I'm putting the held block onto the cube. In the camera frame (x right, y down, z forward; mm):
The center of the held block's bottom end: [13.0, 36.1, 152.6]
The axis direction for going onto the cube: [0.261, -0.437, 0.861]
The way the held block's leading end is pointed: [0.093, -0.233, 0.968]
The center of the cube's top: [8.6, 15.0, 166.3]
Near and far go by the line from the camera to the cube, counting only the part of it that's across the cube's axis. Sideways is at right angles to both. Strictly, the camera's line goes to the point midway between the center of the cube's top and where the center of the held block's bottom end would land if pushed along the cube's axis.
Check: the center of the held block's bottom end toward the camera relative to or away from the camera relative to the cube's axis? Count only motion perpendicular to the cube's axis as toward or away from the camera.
Away

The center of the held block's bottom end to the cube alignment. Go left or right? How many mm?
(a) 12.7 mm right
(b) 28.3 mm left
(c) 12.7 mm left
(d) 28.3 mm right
c

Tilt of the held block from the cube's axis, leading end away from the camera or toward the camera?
Away
